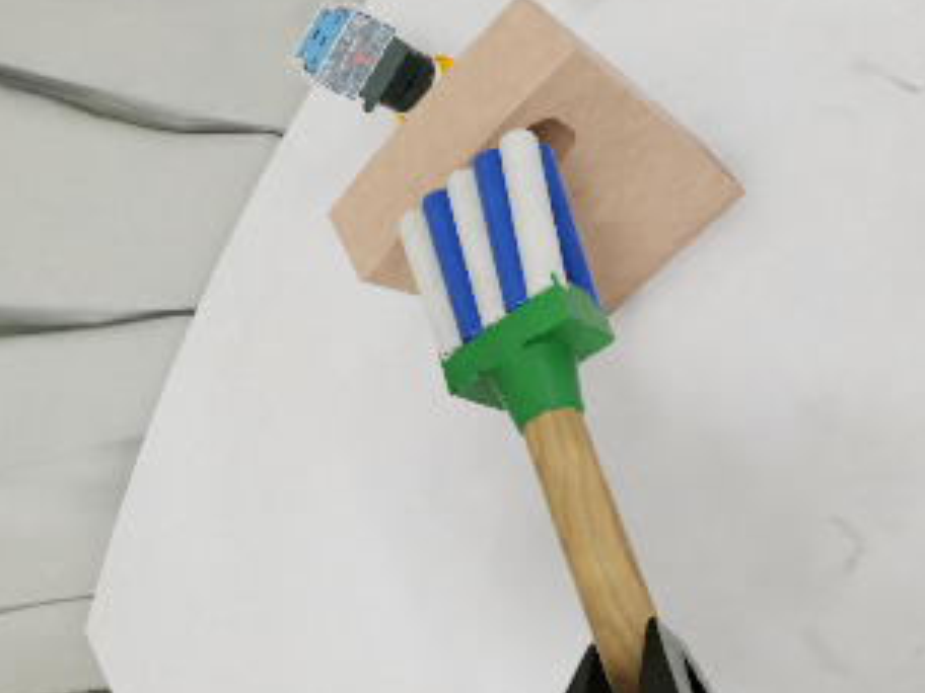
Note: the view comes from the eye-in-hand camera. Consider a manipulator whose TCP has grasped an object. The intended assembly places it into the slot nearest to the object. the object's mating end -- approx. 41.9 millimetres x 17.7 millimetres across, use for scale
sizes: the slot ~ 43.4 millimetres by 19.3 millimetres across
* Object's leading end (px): (472, 186)
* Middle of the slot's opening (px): (509, 181)
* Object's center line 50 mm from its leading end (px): (528, 354)
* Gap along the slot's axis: 11.2 mm
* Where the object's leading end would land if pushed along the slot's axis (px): (454, 158)
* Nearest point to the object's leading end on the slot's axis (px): (528, 207)
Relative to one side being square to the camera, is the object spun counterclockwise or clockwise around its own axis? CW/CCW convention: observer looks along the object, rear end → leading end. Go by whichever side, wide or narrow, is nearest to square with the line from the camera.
Counterclockwise
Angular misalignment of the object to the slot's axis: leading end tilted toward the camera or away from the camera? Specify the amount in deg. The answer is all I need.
Away, 2°
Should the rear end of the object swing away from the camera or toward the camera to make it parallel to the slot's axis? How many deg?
Away, 2°
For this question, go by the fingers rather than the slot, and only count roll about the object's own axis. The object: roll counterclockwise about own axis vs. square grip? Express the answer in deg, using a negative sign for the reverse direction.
-1
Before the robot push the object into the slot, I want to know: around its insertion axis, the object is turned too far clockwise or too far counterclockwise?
Too far clockwise
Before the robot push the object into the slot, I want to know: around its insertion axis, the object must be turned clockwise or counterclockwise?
Counterclockwise
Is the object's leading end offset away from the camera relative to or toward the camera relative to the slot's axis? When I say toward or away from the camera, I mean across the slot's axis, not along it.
Toward
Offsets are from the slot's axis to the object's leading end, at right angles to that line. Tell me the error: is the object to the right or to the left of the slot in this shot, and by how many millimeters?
To the left, 8.6 millimeters
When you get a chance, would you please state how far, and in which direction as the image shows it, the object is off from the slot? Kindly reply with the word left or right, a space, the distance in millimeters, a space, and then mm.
left 8.6 mm
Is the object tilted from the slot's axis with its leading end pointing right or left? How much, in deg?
Right, 11°
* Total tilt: 11°
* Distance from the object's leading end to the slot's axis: 21.8 mm
